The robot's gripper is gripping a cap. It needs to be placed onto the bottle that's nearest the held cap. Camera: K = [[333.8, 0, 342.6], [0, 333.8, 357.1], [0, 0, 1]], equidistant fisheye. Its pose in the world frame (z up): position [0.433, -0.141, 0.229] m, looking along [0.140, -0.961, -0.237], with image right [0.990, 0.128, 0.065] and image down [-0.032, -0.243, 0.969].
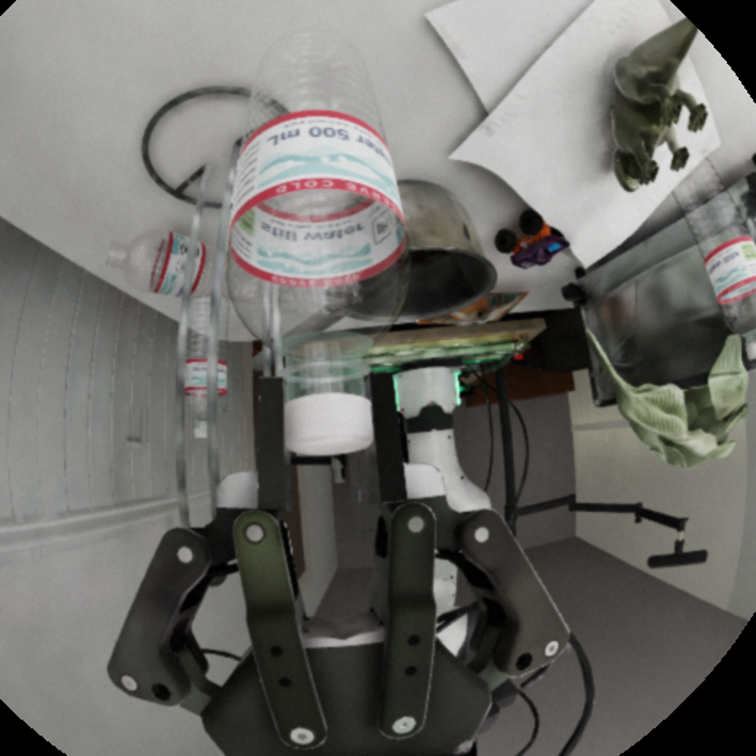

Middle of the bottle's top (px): (324, 375)
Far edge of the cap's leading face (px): (328, 423)
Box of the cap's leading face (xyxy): [281, 393, 373, 423]
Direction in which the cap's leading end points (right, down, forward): [-0.07, -0.88, 0.47]
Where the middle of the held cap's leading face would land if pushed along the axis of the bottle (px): (325, 375)
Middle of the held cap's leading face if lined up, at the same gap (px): (326, 410)
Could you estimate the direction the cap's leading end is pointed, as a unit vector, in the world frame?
[0.03, -0.25, -0.97]
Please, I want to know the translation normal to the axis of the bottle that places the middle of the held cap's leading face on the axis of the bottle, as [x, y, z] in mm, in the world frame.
[-0.2, 0.1, 0.0]
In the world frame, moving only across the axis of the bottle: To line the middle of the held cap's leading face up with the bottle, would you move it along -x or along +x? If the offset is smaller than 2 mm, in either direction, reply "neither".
neither
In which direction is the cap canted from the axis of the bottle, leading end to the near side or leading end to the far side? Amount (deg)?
14° to the far side
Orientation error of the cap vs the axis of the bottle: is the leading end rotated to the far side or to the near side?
Far side
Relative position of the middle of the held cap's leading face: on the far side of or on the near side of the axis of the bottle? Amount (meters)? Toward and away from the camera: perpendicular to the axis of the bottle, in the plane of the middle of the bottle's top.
Can't tell exactly from this view: probably between 0.0090 m to the near side and 0.0020 m to the far side. I'd look again from closer, or from another side.
